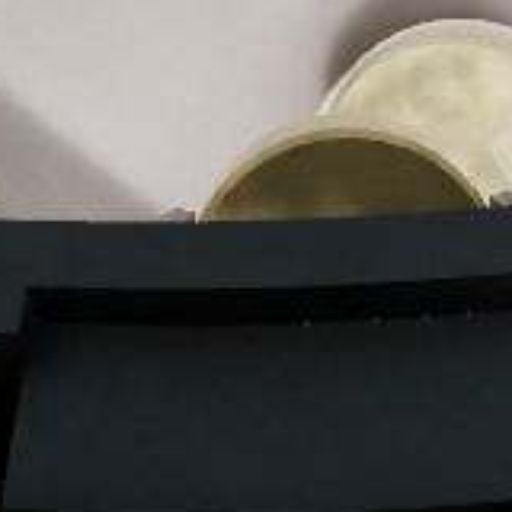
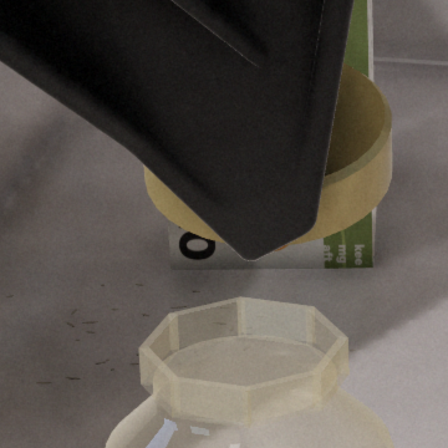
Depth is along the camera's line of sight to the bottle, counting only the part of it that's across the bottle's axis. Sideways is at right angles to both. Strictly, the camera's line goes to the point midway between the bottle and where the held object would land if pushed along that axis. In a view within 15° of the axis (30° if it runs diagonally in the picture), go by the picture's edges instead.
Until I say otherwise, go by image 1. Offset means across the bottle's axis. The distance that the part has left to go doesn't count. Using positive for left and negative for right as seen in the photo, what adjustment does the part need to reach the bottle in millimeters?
-8.6 mm
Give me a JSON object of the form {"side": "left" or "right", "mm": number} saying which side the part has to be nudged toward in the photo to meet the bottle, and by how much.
{"side": "right", "mm": 8.6}
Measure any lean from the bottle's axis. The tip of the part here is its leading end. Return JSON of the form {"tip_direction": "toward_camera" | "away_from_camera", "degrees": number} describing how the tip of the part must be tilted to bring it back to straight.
{"tip_direction": "toward_camera", "degrees": 6}
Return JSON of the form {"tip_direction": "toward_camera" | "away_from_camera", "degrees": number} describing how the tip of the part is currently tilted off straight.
{"tip_direction": "away_from_camera", "degrees": 6}
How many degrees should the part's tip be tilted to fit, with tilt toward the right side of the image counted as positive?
10°
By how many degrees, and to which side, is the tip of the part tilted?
10° to the left
